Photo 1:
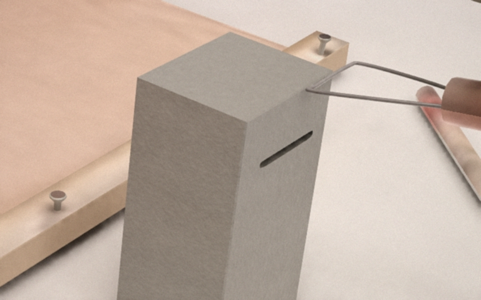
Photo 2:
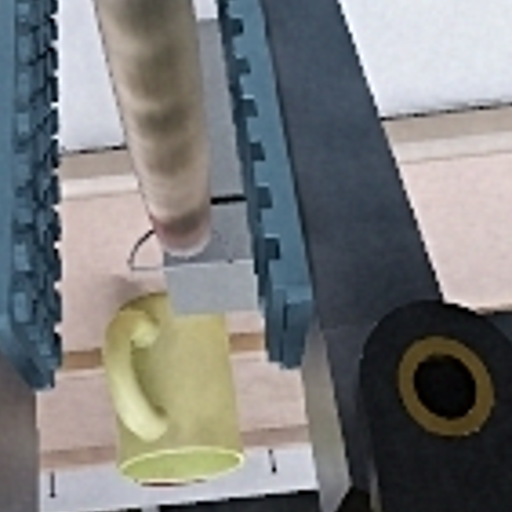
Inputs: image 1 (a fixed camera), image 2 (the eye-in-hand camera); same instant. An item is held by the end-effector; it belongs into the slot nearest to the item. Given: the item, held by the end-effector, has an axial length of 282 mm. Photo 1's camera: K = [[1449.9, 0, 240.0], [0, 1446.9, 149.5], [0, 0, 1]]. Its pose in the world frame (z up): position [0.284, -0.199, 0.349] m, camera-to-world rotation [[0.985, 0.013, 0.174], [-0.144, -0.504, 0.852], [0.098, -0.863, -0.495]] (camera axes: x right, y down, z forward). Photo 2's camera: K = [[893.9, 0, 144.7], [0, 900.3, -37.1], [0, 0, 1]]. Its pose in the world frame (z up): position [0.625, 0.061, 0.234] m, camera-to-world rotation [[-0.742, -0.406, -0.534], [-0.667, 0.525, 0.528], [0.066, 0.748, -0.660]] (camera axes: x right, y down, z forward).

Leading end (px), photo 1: (327, 76)
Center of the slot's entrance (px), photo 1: (286, 149)
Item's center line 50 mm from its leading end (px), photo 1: (448, 97)
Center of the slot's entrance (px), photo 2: (236, 198)
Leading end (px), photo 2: (183, 266)
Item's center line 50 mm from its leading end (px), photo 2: (176, 230)
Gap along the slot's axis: 1.4 mm
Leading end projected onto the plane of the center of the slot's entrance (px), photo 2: (183, 267)
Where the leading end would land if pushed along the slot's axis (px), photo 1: (324, 74)
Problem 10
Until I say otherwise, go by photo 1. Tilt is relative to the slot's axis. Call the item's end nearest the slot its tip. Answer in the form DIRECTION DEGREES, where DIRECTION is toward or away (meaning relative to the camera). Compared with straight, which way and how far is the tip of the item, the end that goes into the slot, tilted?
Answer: away 6
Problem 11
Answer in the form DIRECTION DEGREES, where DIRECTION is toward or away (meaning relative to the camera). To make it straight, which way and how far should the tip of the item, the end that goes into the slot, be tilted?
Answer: toward 6
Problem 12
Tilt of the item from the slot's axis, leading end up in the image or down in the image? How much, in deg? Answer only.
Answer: Down, 9°
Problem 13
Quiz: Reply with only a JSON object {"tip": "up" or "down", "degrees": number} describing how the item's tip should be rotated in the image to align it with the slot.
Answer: {"tip": "up", "degrees": 9}
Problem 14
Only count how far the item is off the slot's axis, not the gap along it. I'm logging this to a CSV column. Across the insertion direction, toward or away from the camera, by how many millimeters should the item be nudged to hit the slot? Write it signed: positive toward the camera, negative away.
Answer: 6.5
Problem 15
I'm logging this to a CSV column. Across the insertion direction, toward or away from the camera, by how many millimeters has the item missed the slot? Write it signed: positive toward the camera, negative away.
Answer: -6.5
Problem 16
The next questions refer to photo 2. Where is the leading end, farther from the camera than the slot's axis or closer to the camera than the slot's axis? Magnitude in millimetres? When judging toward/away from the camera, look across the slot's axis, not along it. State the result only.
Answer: Closer, 23.5 mm
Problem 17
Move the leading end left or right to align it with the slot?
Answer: Right
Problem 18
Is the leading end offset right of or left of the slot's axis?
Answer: Left
